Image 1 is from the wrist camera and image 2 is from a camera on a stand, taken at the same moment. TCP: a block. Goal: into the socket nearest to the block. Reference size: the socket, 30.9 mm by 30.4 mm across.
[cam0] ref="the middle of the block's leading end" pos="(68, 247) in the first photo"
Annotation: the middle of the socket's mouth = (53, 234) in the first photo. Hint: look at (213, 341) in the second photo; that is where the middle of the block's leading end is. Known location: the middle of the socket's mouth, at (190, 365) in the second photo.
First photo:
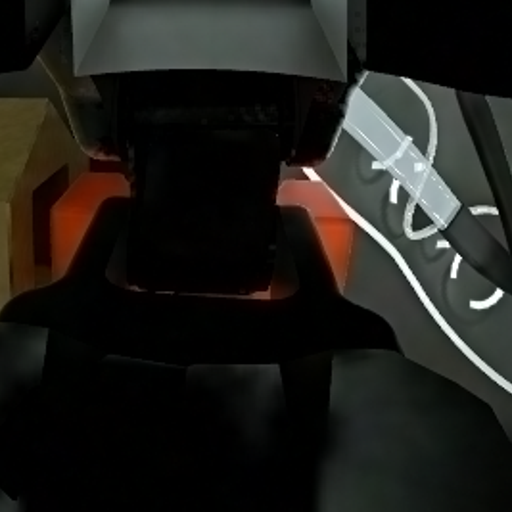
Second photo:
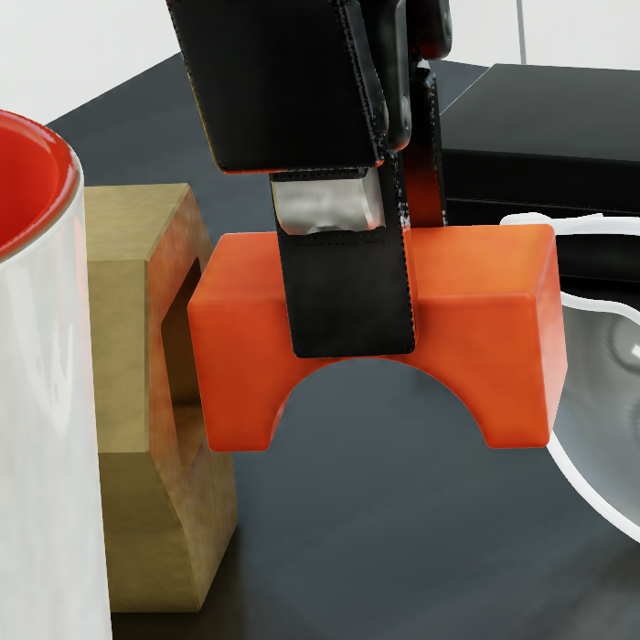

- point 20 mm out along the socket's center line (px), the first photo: (134, 240)
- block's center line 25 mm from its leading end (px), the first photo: (175, 254)
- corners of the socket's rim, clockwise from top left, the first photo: (31, 191), (68, 161), (69, 267), (35, 318)
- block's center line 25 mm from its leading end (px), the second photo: (349, 338)
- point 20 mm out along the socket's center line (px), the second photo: (298, 363)
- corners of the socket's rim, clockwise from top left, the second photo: (198, 253), (219, 403), (183, 481), (160, 325)
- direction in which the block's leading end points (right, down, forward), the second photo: [-0.97, 0.02, 0.25]
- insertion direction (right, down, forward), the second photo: [-0.97, 0.02, 0.26]
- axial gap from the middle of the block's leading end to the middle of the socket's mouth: 5 mm
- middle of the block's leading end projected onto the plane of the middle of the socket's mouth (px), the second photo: (186, 342)
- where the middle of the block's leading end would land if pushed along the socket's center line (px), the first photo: (47, 245)

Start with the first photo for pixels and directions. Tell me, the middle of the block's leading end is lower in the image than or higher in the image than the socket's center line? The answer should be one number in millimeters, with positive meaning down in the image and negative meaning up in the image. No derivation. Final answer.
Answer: 3

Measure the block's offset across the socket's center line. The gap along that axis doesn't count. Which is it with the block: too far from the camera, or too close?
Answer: Too close to the camera, 4 mm.

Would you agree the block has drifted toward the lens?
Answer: Yes

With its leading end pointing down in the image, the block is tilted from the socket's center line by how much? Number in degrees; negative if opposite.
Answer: 0
